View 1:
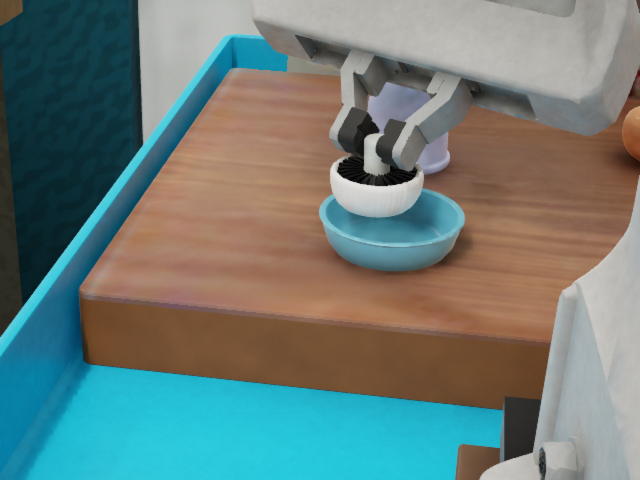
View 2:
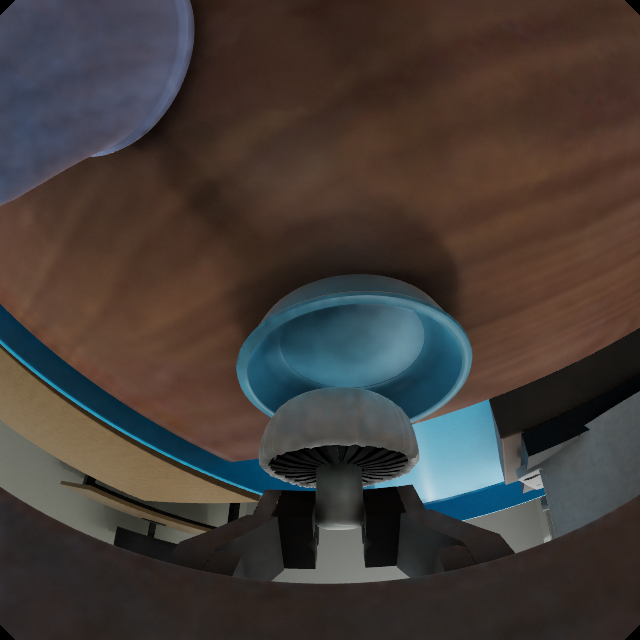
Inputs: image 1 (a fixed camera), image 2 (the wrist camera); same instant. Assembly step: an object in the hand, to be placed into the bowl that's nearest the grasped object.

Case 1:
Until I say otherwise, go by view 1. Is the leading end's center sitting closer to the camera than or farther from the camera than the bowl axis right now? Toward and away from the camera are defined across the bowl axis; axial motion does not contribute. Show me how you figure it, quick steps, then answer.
View 1: leading end at [375, 203], bowl at [392, 212]
View 2: leading end at [338, 414], bowl at [356, 387]
Let g be the gap along the axis, d the offset away from view 1's camera, and s the offset to the right in view 1
s ≈ -8.6 mm
In view 1 it looks 3.8 mm out along the axis: 0.91 g + 0.42 d = 3.8
In view 2 it looks 8.1 mm out along the axis: 0.84 g - 0.47 d - 0.26 s = 8.1
Solving: g = 5.4 mm, d = -2.7 mm
So: closer
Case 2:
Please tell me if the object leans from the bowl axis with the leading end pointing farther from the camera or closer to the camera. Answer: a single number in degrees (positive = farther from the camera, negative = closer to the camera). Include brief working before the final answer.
Leading end at [375, 203]
30 mm back along its center line: [377, 147]
If it were straight, that would be at [378, 147]
The difference has a component of 0.1 px closer to the camera
At about 0.77 px/mm, that's 0.1 / 0.77 = 0.1 mm
Its tail end leans asin(0.1 / 30) = 0° that way
So: 0
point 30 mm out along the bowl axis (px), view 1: [395, 157]
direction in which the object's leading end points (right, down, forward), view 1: [-0.02, 0.90, 0.44]
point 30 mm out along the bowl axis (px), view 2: [361, 482]
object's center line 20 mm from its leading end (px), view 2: [339, 474]
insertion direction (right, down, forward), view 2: [0.02, -0.70, 0.72]
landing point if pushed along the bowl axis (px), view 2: [337, 399]
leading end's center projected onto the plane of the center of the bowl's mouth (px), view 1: [374, 213]
